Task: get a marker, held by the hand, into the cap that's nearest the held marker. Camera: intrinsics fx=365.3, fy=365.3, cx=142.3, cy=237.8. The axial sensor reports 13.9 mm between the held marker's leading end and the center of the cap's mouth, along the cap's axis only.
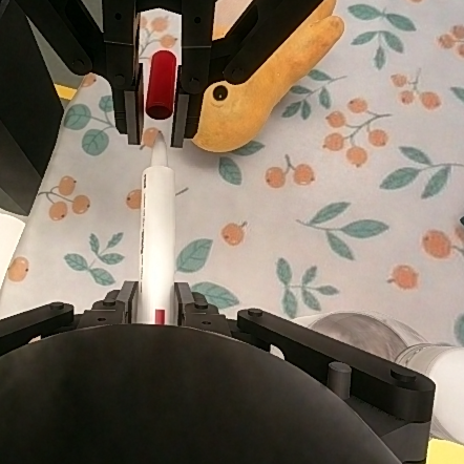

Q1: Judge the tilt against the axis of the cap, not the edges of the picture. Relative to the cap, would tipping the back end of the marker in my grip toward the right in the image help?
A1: No

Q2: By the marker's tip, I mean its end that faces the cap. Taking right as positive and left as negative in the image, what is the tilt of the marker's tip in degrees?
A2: -3.5°

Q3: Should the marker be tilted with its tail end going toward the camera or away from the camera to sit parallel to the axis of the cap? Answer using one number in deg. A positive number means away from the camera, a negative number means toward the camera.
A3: 5.3

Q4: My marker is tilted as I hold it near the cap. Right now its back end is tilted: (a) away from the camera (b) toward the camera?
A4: b

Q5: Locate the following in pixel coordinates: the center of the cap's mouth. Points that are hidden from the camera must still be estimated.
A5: [158, 112]

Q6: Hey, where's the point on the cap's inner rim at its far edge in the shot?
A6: [158, 119]

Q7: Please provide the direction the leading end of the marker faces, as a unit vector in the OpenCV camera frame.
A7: [0.04, -0.93, 0.35]

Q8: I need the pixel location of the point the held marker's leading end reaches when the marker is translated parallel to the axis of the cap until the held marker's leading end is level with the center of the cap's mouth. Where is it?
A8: [161, 113]
